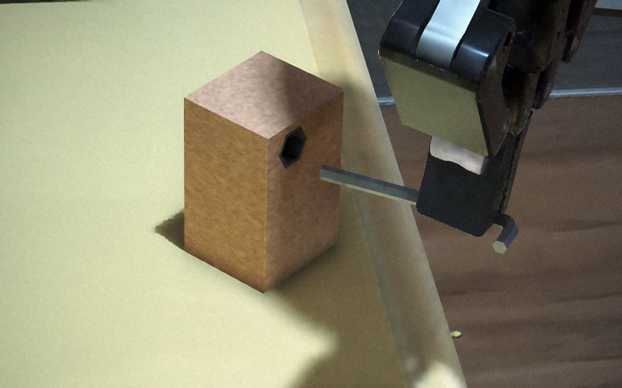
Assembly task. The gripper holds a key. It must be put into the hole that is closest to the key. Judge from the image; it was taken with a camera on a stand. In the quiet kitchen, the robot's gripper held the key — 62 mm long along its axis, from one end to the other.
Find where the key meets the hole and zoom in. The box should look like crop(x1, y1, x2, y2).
crop(250, 70, 450, 270)
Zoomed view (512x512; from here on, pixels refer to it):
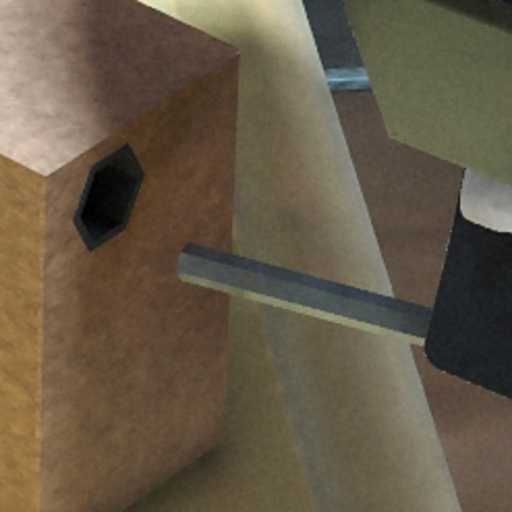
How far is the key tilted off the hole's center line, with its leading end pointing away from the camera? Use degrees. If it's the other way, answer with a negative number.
-9.7
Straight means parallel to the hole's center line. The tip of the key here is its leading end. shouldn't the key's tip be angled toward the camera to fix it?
no
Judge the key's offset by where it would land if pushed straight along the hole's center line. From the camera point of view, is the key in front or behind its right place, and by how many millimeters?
Behind, 3.3 mm
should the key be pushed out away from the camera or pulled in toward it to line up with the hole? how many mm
pulled in toward the camera, 3.3 mm
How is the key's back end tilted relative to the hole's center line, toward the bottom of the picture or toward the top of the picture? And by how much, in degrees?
Up, 10.4°
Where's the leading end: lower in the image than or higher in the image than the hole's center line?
Lower
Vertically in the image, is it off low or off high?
Low
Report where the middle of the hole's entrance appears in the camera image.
[108, 197]
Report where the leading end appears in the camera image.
[184, 261]
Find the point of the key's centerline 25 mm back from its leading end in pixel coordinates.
[386, 316]
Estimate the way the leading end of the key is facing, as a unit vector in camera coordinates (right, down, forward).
[-0.90, -0.25, 0.35]
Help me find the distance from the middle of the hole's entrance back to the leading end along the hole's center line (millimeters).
10.7 mm
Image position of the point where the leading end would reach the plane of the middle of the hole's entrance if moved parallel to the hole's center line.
[112, 225]
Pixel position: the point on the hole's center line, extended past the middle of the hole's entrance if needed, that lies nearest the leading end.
[181, 233]
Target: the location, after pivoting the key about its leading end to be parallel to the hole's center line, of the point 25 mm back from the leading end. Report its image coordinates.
[357, 347]
